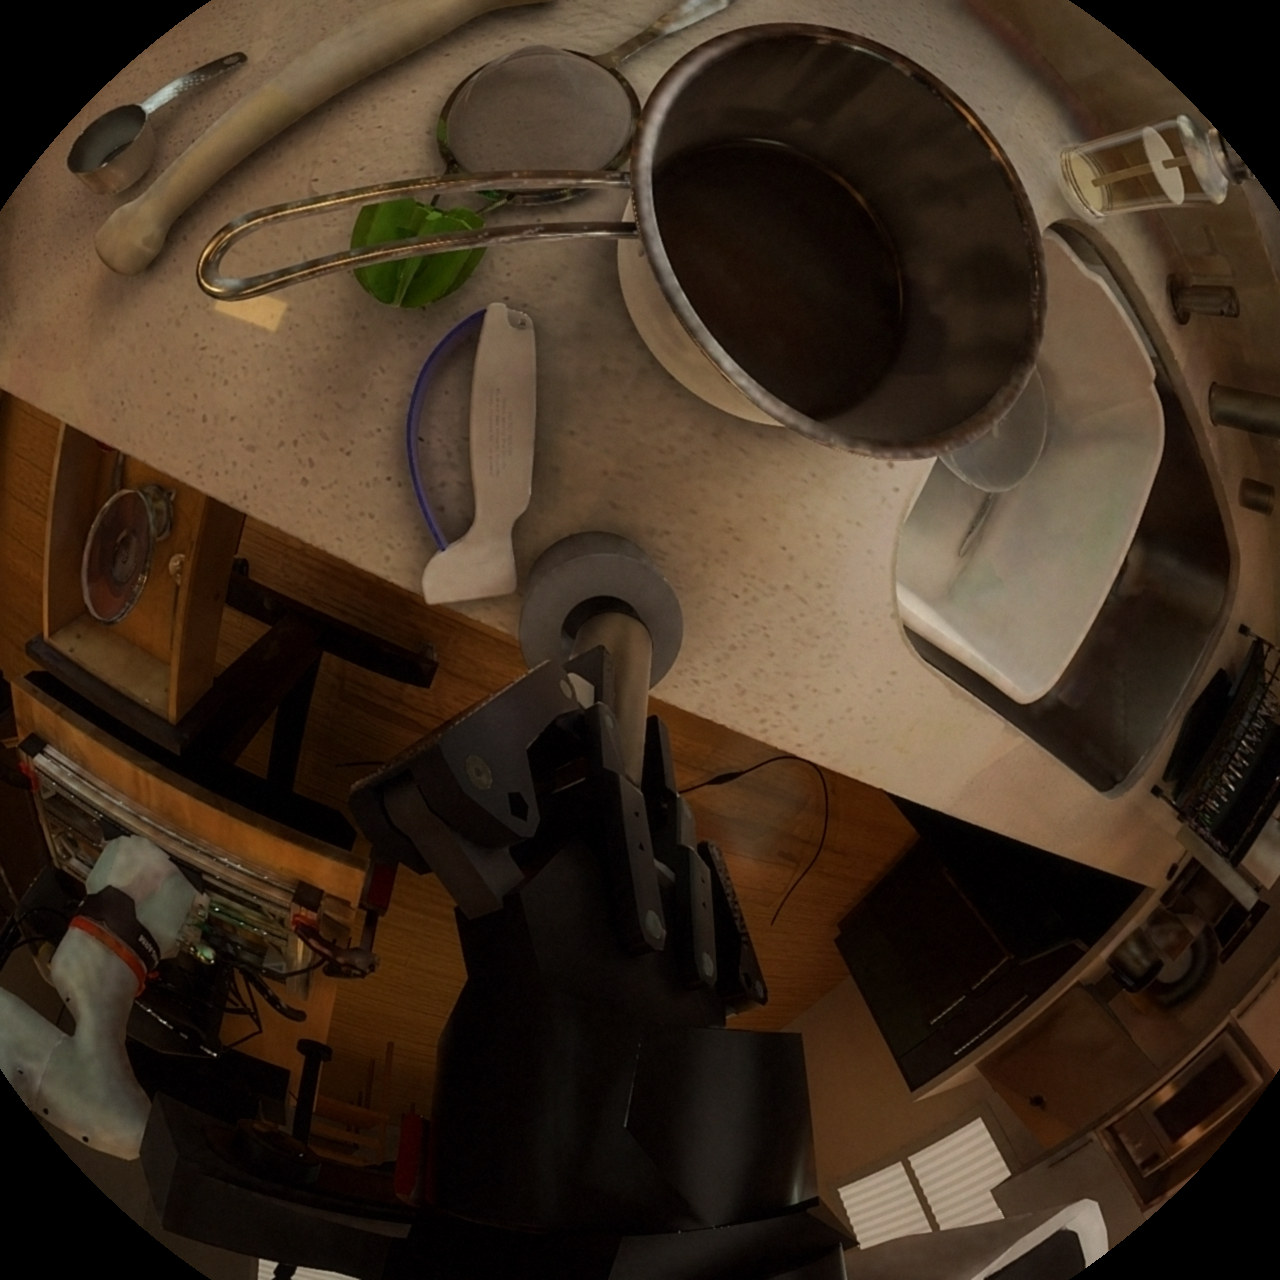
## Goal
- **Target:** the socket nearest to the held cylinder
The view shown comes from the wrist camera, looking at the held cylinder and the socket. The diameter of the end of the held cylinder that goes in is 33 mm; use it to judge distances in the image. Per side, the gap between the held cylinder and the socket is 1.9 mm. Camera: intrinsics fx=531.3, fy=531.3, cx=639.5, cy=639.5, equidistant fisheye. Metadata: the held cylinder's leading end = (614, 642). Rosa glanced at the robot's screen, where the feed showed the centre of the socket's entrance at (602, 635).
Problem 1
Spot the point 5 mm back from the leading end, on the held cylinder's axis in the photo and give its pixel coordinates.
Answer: (612, 649)
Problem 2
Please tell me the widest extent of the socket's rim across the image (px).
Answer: 83 px
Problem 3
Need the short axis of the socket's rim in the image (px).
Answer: 76 px
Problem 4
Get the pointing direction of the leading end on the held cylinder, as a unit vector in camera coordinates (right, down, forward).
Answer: [0.07, -0.58, 0.81]
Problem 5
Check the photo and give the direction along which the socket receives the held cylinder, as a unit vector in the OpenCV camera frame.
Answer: [-0.16, -0.40, 0.90]
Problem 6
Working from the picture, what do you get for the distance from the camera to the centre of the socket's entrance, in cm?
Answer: 23.3 cm
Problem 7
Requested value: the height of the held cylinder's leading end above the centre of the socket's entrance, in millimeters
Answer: 11.1 mm
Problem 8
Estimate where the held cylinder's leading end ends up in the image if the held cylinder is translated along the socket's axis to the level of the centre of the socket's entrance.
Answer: (611, 632)
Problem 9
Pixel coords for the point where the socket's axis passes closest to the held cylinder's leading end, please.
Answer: (604, 645)
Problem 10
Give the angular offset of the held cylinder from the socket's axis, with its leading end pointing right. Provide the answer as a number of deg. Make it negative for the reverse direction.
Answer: 15
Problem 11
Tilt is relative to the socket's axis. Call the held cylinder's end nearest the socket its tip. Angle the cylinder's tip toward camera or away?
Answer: away
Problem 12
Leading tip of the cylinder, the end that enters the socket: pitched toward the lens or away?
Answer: Toward the lens
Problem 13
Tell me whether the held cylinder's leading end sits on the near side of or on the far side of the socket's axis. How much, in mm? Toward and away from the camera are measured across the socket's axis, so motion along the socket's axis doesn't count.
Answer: Near side, 0.3 mm
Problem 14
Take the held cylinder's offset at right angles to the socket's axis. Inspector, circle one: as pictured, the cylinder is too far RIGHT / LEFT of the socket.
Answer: Right
